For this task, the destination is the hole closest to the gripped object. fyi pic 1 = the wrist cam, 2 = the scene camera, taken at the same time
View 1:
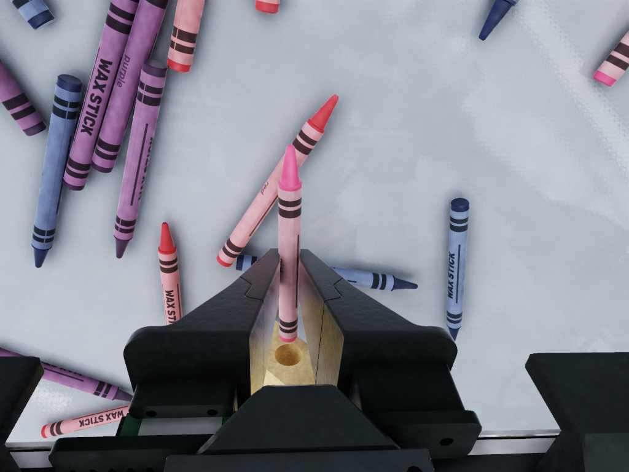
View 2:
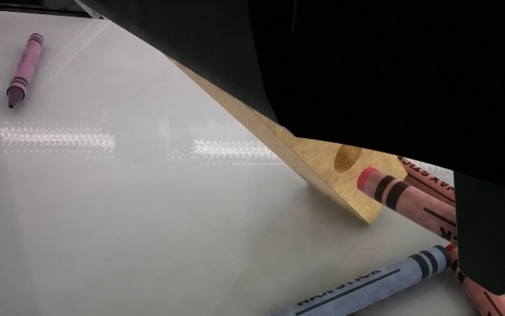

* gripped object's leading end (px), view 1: (288, 336)
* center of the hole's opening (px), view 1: (288, 354)
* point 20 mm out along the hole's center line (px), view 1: (289, 323)
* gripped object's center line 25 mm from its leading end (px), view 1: (288, 296)
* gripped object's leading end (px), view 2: (364, 178)
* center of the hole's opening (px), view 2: (348, 154)
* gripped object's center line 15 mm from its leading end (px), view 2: (408, 201)
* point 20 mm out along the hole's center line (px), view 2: (404, 187)
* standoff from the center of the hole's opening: 0.7 cm
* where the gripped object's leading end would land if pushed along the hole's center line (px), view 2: (346, 167)
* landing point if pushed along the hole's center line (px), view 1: (288, 346)
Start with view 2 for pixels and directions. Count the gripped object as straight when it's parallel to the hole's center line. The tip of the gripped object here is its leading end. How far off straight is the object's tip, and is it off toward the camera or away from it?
2°, away from the camera
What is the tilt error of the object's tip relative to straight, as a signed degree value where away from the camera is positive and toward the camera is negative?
+2°
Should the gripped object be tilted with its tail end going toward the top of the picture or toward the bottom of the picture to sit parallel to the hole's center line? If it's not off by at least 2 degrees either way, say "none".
down
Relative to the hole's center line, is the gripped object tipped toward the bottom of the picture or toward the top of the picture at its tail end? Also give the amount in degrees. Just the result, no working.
3 degrees up
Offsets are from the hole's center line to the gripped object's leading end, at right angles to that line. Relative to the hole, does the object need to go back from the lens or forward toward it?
Forward toward the lens, 3 mm.
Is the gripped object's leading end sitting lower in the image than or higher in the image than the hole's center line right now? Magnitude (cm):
0.4 cm lower
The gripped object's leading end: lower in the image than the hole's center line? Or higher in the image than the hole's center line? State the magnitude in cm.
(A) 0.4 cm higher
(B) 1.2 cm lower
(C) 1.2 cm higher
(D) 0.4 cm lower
D
